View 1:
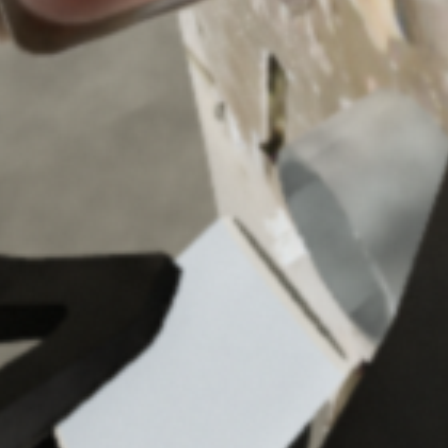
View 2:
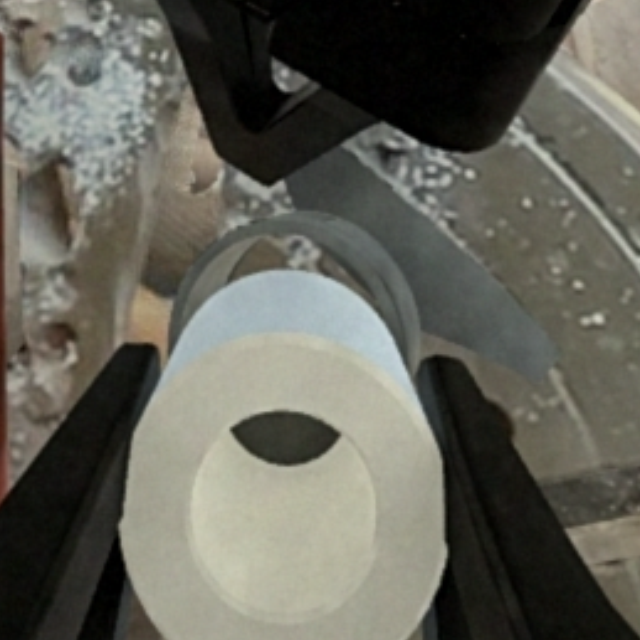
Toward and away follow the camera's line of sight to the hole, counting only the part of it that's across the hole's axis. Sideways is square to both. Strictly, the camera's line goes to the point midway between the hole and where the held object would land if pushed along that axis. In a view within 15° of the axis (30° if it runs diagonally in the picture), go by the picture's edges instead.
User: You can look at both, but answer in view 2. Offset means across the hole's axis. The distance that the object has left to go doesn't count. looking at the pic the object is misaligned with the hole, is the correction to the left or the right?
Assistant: to the left
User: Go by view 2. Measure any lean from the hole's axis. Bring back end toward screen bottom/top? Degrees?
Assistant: Toward screen top, 5°
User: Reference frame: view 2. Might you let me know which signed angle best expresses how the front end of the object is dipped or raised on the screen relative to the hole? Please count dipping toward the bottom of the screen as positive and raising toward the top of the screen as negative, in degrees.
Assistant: -5°
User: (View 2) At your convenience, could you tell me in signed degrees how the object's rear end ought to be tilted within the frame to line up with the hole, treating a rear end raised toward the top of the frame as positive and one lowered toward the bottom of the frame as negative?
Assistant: +5°
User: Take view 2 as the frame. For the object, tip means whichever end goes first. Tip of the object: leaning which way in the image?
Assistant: Left
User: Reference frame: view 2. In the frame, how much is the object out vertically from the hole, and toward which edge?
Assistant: 3.6 mm, toward the bottom edge
